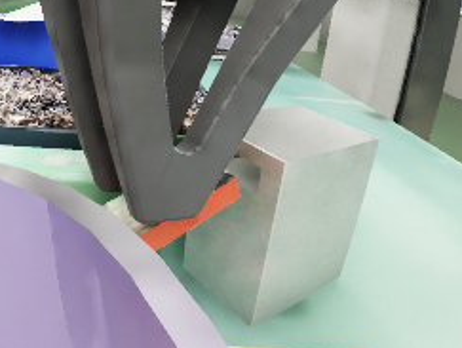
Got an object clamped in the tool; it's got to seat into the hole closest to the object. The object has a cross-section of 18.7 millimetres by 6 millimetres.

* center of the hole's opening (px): x=231, y=165
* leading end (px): x=214, y=175
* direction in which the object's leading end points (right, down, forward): [0.72, -0.38, 0.58]
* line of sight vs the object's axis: 64°
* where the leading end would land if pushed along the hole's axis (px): x=225, y=173
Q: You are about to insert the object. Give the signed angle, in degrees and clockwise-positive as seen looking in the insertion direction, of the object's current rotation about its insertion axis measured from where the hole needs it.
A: -10°
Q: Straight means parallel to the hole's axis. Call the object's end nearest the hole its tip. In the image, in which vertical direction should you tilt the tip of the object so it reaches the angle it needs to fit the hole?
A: Down
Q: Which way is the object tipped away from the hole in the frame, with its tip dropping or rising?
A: rising
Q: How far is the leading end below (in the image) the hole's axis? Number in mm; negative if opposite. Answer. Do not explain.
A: +2
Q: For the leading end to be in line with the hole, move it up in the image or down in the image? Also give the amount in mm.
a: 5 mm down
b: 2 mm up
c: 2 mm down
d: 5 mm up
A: b
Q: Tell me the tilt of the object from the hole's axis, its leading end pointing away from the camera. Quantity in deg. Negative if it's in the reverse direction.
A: -9
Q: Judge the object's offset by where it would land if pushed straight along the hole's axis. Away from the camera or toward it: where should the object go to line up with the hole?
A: Toward it
